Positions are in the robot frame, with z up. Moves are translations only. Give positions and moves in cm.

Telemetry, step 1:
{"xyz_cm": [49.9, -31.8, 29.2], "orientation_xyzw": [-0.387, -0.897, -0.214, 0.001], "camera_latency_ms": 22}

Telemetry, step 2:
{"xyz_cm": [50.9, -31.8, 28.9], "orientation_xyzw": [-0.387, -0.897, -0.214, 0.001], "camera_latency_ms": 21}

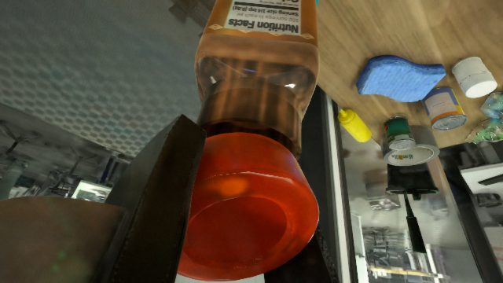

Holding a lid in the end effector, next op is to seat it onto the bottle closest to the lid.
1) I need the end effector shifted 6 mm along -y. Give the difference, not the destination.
[0.0, -0.6, 0.0]

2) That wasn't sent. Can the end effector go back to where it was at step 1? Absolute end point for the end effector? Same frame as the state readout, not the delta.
[49.9, -31.8, 29.2]
